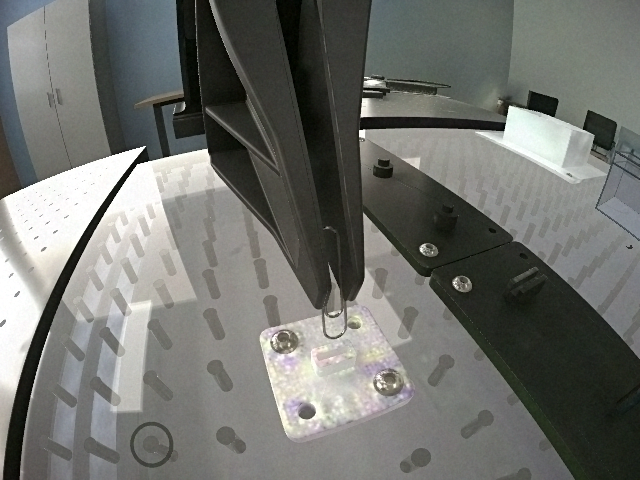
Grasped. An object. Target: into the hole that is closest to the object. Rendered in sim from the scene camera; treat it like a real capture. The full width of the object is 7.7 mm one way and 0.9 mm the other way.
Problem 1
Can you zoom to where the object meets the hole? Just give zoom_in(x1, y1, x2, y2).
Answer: zoom_in(270, 210, 440, 380)
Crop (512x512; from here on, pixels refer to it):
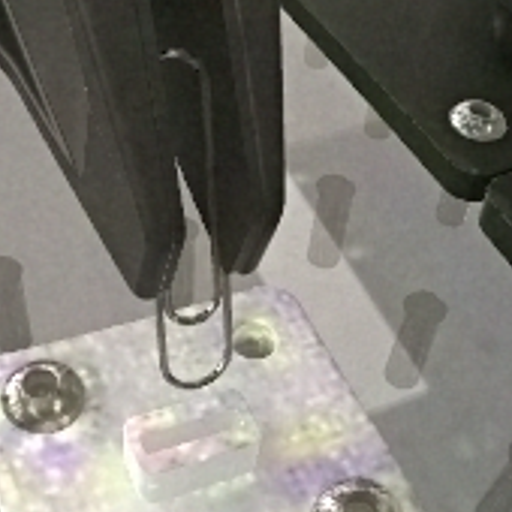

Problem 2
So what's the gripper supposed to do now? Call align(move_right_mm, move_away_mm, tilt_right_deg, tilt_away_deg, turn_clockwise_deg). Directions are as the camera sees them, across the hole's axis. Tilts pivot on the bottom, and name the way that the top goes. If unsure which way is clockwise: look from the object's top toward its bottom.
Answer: align(-0.4, -4.7, 5, -17, 2)

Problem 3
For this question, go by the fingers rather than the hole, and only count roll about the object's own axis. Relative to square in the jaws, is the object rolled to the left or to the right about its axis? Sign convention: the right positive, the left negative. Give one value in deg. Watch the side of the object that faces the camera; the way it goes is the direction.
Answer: 0

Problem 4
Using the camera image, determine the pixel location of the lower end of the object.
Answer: [198, 387]

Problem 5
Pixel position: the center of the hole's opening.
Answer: [192, 430]

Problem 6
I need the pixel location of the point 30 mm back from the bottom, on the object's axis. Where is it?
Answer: [179, 103]

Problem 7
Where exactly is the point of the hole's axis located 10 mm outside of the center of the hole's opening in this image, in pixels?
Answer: [195, 371]

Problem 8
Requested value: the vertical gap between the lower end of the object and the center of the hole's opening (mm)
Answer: 1 mm

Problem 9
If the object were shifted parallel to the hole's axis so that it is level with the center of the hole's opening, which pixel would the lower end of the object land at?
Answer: [198, 391]
